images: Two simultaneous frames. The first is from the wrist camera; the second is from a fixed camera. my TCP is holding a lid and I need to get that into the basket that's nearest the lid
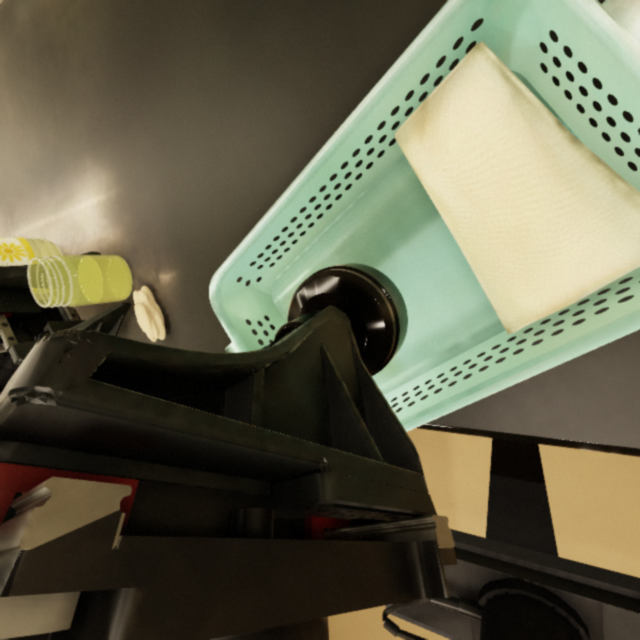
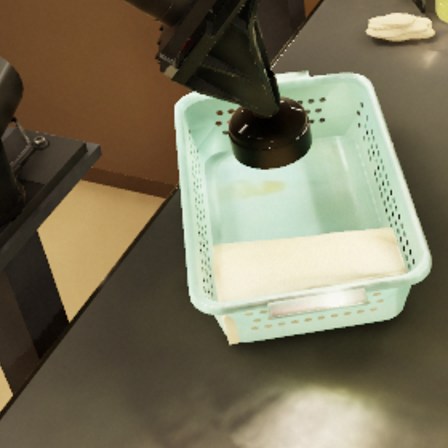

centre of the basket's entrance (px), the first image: x=383, y=275
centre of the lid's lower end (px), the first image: x=353, y=317
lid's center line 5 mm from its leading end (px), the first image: x=350, y=319
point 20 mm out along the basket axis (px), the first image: x=372, y=277
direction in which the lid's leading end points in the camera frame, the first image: [0.46, -0.23, 0.86]
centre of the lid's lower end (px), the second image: x=272, y=144
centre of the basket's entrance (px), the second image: x=291, y=174
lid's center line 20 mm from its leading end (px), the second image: x=268, y=124
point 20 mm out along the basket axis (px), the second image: x=289, y=154
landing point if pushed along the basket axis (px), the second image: x=273, y=156
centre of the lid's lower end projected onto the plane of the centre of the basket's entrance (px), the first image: x=361, y=314
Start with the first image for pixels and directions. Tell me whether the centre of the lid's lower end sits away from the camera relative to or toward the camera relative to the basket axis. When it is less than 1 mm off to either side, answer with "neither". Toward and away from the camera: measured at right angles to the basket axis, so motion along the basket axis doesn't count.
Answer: away
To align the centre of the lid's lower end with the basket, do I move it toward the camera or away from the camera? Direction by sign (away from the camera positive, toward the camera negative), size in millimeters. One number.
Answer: -21.5
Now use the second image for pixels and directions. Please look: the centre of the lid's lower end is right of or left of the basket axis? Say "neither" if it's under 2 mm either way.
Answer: left
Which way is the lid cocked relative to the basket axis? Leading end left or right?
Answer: right
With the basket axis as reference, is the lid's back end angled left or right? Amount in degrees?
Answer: left, 4 deg
